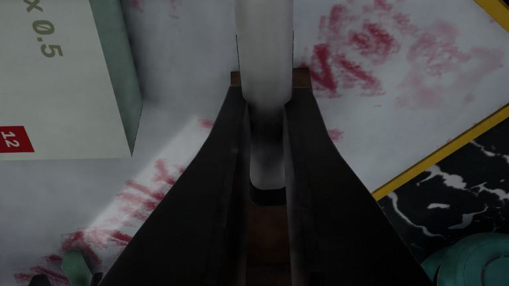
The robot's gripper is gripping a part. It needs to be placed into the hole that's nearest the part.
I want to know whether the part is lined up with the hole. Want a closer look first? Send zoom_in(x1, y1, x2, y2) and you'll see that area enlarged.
zoom_in(150, 0, 390, 240)
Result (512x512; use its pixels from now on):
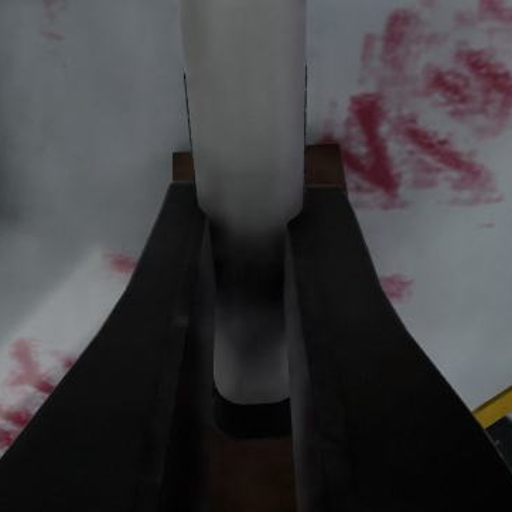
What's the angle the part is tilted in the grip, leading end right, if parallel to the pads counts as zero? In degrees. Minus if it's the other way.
0.1
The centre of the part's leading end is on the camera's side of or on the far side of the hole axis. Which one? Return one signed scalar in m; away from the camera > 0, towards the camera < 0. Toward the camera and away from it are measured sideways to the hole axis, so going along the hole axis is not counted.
0.0053
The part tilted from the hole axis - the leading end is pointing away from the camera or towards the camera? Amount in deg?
Away, 12.3°
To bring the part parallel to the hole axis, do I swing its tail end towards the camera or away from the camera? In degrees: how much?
Away, 12.3°
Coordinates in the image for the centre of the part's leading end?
(257, 379)
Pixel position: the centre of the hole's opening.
(259, 410)
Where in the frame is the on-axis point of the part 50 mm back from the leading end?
(249, 178)
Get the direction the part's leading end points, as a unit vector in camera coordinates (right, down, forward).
[0.04, 0.54, 0.84]
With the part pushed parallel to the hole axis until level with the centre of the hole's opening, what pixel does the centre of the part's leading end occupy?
(257, 384)
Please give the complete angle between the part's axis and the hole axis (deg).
12.3°
